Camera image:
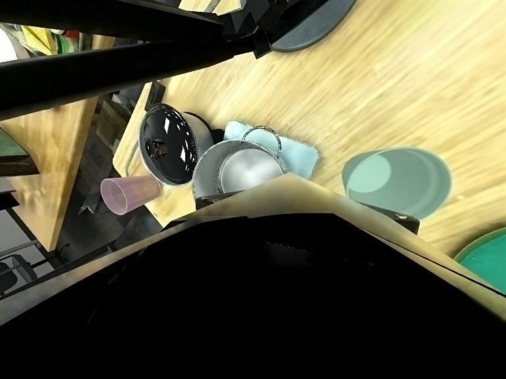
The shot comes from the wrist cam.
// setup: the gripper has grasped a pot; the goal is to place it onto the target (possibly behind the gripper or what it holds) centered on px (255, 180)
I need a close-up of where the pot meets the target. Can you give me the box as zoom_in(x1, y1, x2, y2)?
zoom_in(140, 90, 340, 290)
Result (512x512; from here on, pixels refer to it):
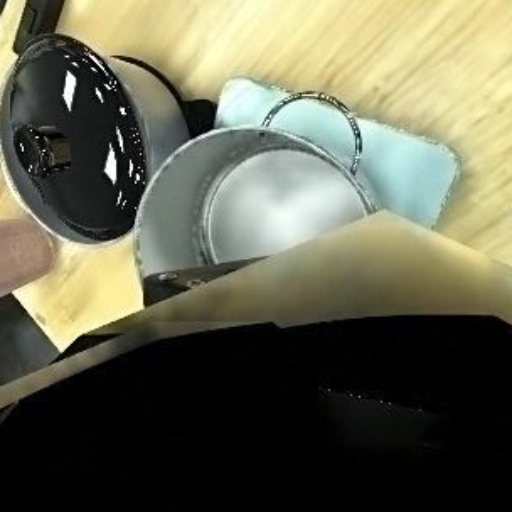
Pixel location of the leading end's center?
(285,236)
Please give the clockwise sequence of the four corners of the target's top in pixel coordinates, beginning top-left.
(224,69), (468,153), (361,375), (178,284)
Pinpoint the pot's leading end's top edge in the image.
(285,142)
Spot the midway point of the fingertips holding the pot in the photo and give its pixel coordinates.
(383,265)
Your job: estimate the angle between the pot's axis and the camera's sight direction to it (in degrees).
21 degrees
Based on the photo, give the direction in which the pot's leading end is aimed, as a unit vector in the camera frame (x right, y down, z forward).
[0.25, -0.29, 0.92]
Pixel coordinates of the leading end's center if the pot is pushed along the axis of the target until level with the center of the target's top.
(296,228)
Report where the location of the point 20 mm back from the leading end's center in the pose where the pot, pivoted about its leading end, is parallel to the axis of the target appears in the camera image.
(272,245)
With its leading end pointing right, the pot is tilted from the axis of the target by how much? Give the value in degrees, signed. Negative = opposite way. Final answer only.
-6
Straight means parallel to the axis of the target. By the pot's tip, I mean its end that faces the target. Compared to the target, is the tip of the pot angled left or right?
Left.
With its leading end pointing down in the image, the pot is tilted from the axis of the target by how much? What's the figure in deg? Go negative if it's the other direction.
0
